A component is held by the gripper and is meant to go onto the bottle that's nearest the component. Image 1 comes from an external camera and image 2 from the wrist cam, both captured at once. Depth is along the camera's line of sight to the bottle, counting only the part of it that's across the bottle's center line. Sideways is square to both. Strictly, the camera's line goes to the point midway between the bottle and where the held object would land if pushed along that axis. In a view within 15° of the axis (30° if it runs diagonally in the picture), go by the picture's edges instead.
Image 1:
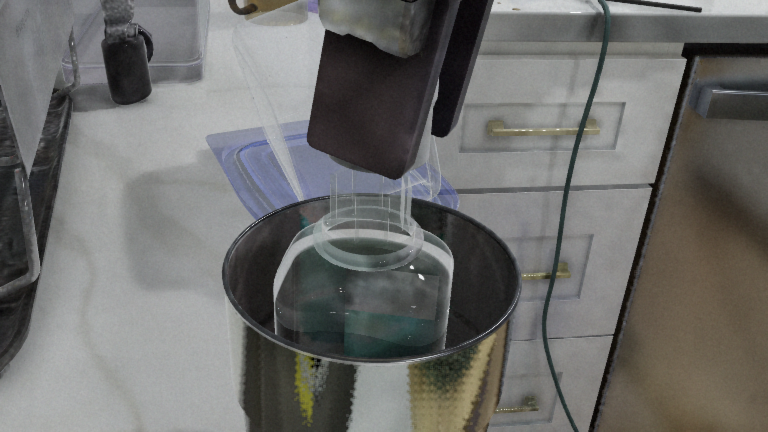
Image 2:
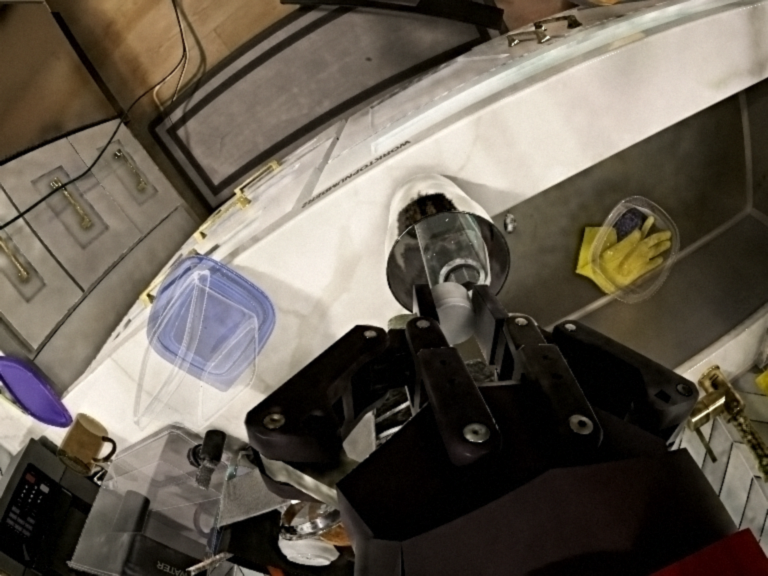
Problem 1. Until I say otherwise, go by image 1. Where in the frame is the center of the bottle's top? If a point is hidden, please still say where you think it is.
(370, 180)

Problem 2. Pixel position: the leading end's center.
(377, 152)

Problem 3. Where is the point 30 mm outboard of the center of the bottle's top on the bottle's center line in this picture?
(375, 38)

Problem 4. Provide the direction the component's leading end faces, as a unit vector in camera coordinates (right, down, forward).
[-0.07, 0.87, 0.49]

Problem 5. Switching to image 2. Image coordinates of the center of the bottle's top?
(467, 294)

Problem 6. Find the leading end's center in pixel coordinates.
(446, 301)

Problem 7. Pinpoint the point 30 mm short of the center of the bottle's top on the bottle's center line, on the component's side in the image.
(482, 334)

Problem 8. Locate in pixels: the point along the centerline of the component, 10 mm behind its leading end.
(449, 314)

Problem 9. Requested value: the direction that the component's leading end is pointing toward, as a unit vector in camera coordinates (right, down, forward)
[-0.01, -0.53, 0.85]

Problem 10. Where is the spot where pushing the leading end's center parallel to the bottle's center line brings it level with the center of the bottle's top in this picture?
(445, 300)

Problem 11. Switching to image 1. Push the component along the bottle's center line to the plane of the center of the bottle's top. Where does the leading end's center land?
(377, 158)

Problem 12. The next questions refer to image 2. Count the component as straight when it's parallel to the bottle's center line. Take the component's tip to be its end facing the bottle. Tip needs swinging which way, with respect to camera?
Toward the camera.

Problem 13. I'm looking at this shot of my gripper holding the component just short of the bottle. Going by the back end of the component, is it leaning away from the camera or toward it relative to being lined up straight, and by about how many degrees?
Toward the camera, 2°

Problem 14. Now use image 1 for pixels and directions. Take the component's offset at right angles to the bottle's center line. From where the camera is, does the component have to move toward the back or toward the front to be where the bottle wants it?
front
